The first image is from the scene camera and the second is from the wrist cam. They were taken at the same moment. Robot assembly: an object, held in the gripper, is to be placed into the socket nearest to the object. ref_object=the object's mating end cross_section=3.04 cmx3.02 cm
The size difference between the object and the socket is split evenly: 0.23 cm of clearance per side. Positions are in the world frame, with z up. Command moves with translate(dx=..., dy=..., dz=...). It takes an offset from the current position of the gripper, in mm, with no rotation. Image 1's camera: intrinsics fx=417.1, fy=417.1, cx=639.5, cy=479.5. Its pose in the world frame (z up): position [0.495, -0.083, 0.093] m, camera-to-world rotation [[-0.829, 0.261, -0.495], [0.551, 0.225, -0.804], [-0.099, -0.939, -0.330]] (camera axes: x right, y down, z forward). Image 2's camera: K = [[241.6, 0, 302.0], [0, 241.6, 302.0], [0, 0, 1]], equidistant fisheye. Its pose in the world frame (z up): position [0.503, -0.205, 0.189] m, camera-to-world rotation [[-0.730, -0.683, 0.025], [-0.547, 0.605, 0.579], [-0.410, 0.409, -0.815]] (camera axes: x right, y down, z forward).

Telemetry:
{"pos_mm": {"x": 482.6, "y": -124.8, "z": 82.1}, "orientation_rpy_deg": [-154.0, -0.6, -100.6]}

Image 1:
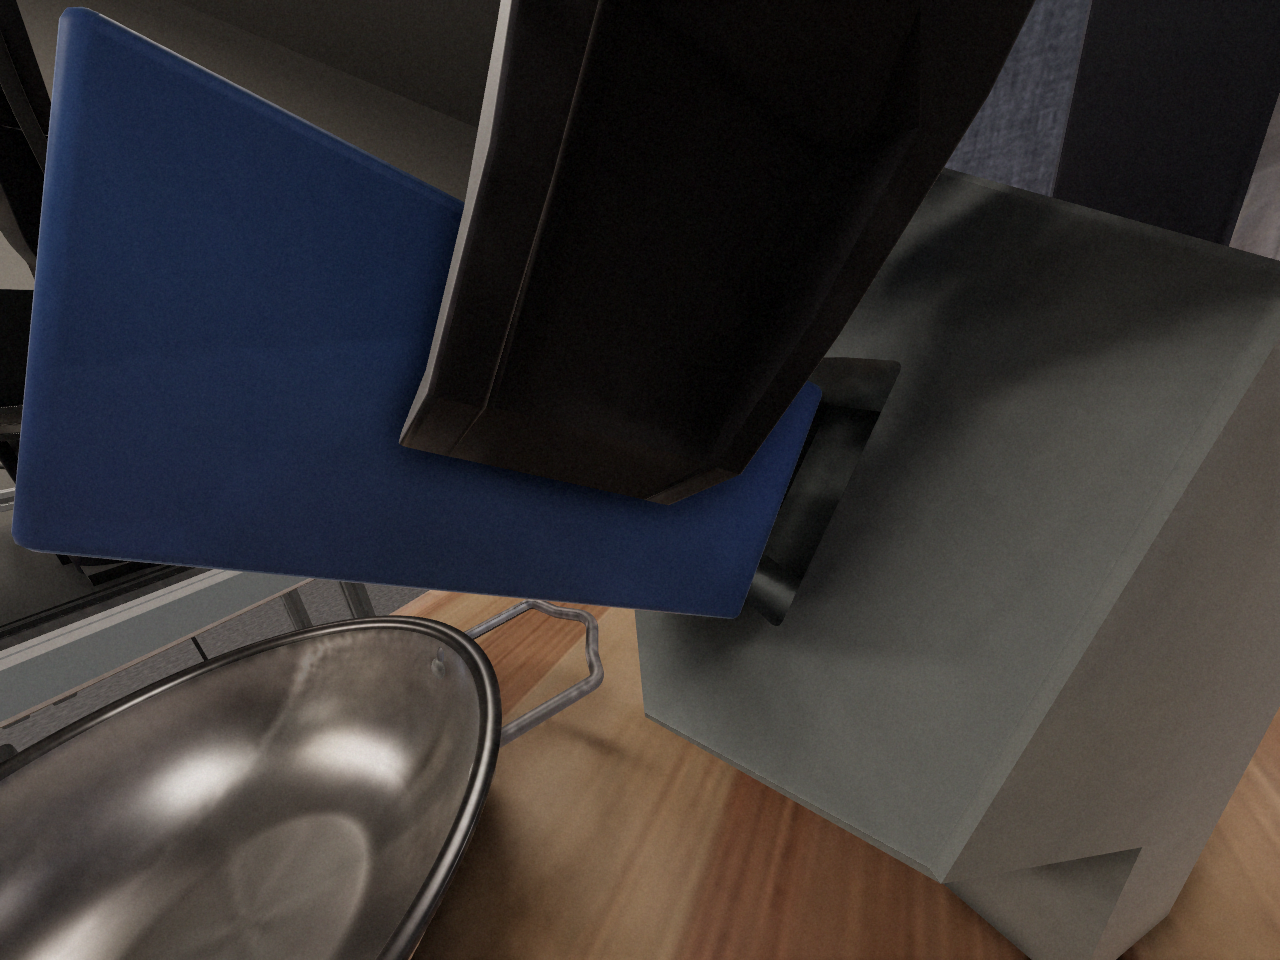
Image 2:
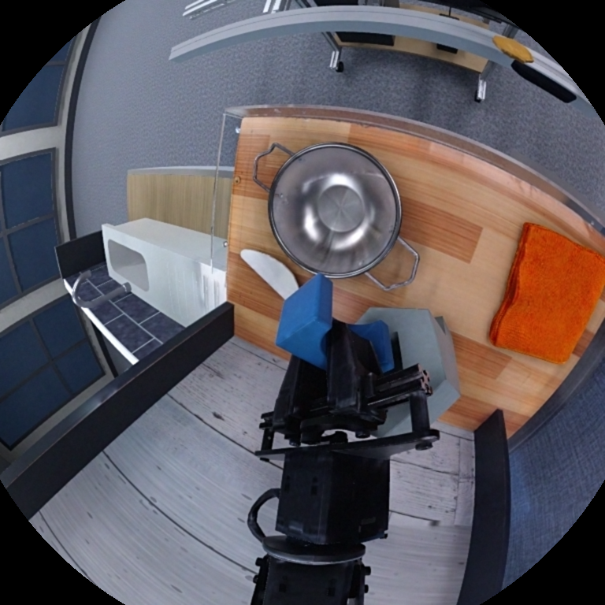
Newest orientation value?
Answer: [-154.0, -0.6, -100.6]
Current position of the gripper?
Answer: {"x": 482.6, "y": -124.8, "z": 82.1}
